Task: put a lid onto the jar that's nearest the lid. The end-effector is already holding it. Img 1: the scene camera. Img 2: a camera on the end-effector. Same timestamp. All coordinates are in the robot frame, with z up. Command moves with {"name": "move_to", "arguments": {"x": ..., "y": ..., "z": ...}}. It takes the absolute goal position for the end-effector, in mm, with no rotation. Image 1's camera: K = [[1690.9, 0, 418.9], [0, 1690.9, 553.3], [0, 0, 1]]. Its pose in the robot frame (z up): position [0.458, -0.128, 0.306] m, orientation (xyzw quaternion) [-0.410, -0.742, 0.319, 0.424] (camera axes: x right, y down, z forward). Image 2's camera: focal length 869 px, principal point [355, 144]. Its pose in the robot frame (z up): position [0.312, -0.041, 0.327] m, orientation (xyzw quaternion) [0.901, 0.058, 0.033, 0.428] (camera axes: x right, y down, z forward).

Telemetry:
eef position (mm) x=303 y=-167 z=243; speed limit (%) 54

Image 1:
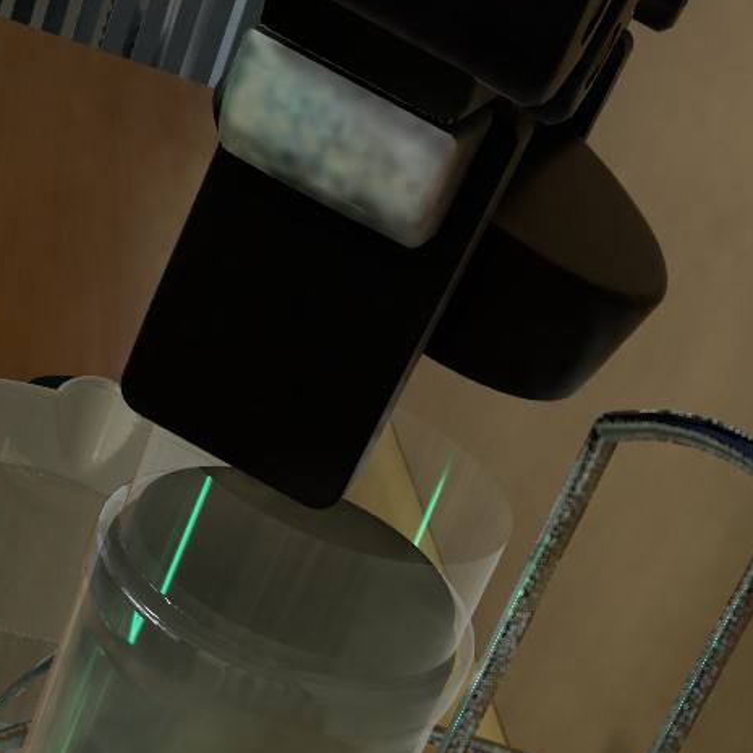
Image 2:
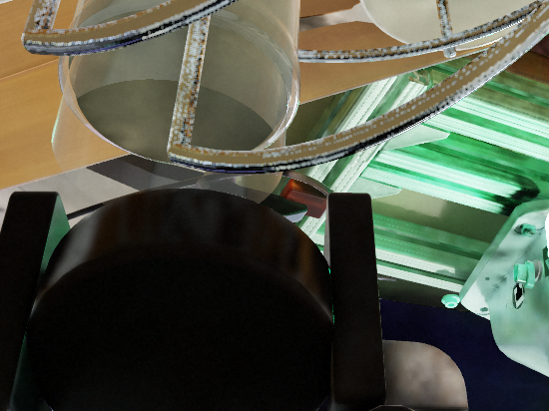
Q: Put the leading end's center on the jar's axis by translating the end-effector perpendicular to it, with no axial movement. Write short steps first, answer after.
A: Now at x=303 y=-167 z=243
Move by x=-7 y=1 z=0
x: 303 - 7 = 296
y: -167 + 1 = -166
z: 243 + 0 = 243
Answer: {"name": "move_to", "arguments": {"x": 296, "y": -166, "z": 243}}
